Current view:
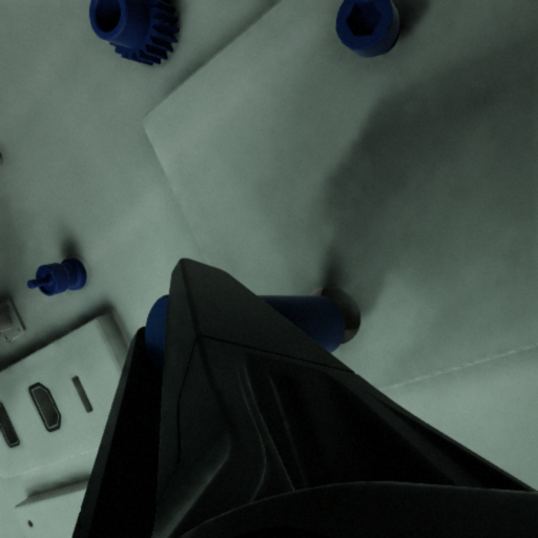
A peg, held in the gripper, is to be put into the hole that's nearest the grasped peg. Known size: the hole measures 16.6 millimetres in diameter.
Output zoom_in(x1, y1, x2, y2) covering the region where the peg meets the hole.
zoom_in(250, 230, 380, 360)
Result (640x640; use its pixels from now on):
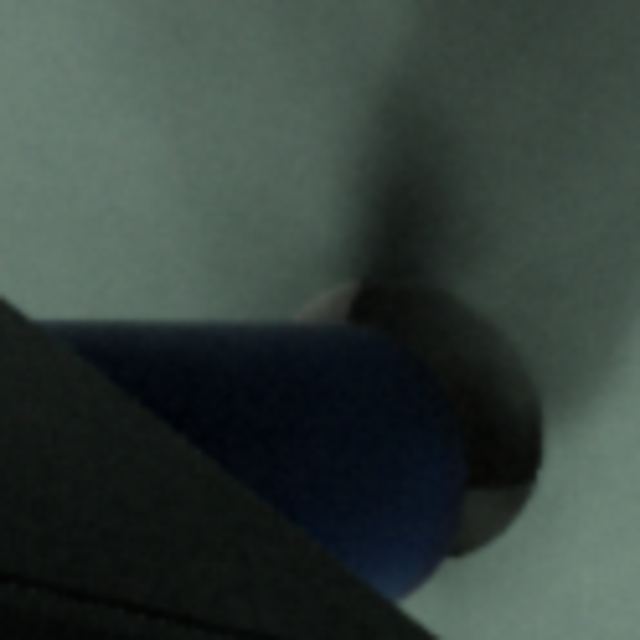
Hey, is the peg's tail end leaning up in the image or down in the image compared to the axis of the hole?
Up
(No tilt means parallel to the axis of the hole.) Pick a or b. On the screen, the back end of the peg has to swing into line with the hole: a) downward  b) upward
a
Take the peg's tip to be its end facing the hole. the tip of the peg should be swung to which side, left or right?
left
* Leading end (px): (350, 466)
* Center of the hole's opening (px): (398, 422)
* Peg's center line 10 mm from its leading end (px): (233, 474)
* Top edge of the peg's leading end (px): (371, 325)
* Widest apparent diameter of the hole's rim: 296 px
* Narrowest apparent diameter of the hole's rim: 261 px
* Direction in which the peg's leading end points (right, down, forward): [0.68, 0.05, 0.73]
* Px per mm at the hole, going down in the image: 16.6
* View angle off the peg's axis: 37 degrees
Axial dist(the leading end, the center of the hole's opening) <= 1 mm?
No
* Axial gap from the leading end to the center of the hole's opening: 8.0 mm
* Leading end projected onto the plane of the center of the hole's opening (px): (398, 425)
